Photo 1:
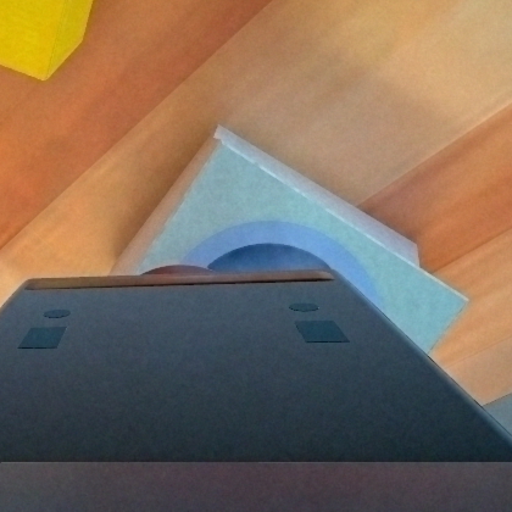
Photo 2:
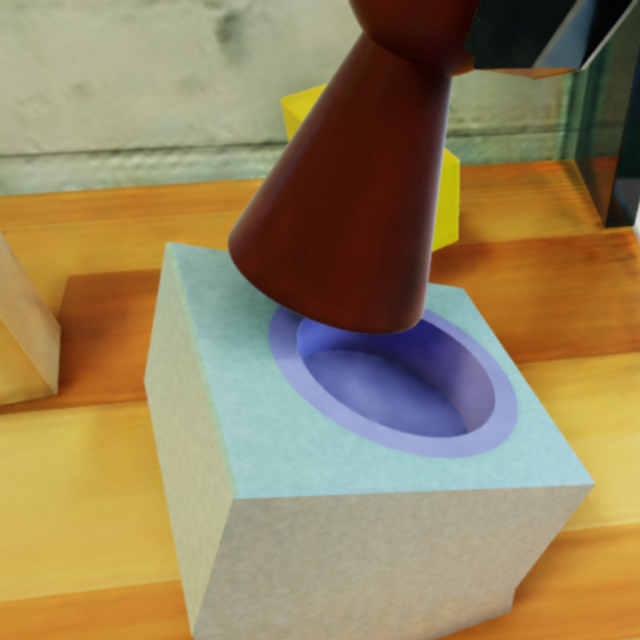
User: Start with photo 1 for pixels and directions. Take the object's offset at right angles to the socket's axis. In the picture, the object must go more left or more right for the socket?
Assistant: More right

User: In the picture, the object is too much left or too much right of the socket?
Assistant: Too much left

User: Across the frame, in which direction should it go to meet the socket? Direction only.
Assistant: right

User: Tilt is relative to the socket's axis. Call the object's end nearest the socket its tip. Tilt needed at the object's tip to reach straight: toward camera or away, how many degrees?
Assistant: Toward, 3°
